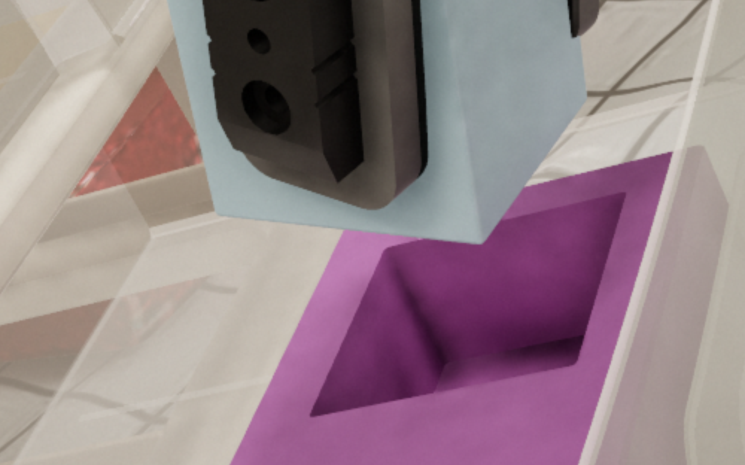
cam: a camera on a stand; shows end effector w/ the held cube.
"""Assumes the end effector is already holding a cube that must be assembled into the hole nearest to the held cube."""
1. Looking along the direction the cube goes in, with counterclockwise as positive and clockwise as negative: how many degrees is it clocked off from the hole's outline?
-9°
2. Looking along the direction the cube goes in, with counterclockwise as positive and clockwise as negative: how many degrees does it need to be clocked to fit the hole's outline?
9°
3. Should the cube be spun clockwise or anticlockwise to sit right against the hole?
anticlockwise
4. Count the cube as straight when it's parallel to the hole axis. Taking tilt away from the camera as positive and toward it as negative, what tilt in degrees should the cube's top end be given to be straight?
+5°
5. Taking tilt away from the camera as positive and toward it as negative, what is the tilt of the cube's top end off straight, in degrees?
-5°
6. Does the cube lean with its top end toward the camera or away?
toward
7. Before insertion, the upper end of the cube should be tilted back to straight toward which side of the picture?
Left
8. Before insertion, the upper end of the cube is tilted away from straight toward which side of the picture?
Right
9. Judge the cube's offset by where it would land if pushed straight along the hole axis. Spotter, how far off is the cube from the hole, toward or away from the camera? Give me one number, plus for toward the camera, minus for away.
+1.5 mm
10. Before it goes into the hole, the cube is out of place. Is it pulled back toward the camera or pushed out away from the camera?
Pulled back
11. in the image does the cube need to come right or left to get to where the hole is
left
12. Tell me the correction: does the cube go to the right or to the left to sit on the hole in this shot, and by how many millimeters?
To the left, 0.8 millimeters
